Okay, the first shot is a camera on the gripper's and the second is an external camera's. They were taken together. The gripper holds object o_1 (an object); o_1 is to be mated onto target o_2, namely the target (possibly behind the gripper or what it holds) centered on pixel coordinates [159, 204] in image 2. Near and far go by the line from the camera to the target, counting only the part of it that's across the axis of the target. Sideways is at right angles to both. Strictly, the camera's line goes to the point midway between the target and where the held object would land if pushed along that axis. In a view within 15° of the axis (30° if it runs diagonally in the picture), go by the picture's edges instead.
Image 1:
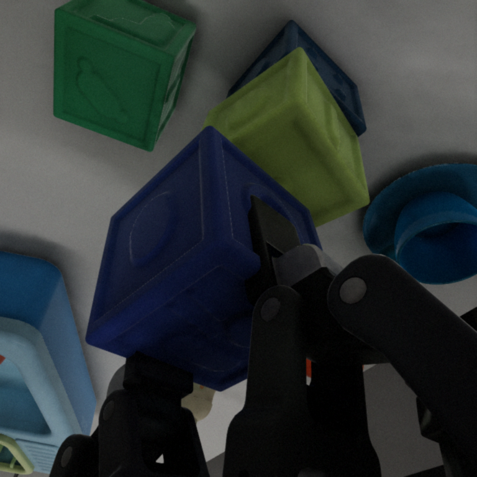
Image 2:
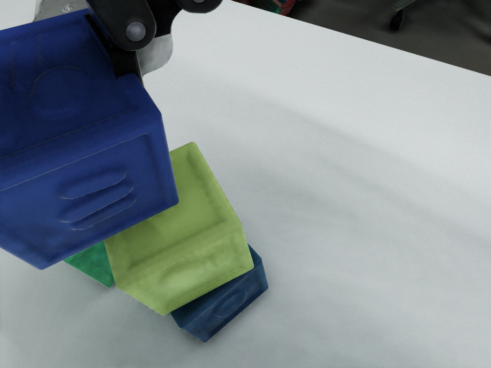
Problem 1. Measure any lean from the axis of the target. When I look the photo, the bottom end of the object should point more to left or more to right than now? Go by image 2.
right
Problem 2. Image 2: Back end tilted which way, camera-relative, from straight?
Toward the camera.
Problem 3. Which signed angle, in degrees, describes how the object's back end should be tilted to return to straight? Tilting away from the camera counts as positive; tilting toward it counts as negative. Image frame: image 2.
+10°
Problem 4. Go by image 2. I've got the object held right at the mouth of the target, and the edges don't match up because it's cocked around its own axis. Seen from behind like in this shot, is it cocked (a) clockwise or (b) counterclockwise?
b
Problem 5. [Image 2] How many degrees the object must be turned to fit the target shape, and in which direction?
5° clockwise
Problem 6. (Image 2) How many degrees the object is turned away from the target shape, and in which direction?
5° counterclockwise
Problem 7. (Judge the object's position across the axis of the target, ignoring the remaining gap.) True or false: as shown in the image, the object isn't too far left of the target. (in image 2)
False
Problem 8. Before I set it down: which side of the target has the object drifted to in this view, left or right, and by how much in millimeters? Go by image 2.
Left, 16.1 millimeters
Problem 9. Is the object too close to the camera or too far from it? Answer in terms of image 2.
Too far
